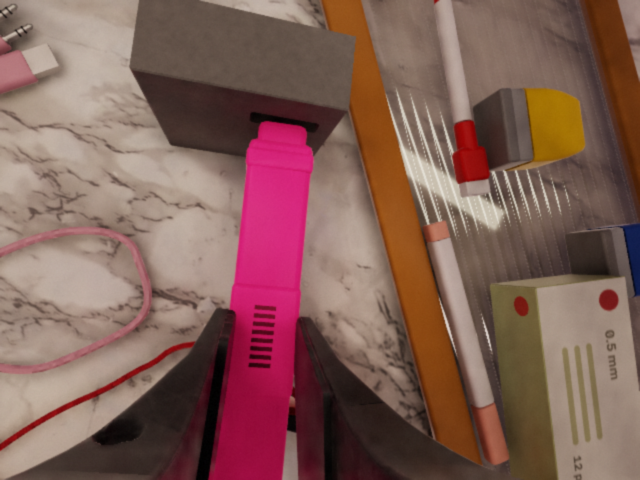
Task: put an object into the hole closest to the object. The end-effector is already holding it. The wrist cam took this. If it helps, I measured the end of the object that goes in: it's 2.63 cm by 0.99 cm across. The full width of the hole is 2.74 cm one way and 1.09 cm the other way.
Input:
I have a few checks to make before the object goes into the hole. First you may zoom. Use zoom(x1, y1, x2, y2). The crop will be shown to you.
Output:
zoom(130, 20, 420, 310)
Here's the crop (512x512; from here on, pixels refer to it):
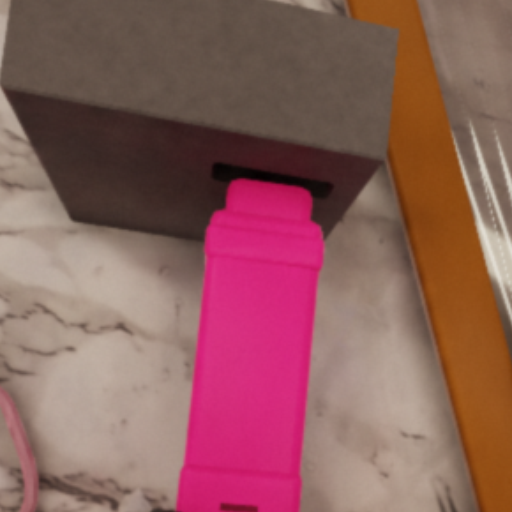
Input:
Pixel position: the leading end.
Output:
[271, 184]
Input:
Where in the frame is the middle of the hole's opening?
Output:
[272, 181]
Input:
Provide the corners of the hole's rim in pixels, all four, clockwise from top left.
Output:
[212, 161], [336, 183], [326, 199], [210, 179]
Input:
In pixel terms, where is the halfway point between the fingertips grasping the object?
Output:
[239, 510]
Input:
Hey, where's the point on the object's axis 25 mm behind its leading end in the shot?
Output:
[260, 291]
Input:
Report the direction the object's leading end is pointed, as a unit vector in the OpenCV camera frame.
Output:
[0.09, -0.99, 0.10]
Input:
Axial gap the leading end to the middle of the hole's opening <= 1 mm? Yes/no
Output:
yes
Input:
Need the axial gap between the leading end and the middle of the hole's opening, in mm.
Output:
0
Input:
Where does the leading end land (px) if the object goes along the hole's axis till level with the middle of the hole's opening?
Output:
[271, 184]
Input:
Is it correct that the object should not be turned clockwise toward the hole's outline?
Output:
No
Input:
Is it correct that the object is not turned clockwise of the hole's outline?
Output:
Yes
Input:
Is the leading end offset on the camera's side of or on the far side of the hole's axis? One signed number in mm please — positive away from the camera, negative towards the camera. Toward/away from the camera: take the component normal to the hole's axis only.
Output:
2
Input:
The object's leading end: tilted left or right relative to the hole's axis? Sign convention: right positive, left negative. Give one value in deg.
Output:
0
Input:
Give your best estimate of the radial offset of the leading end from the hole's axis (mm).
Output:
2
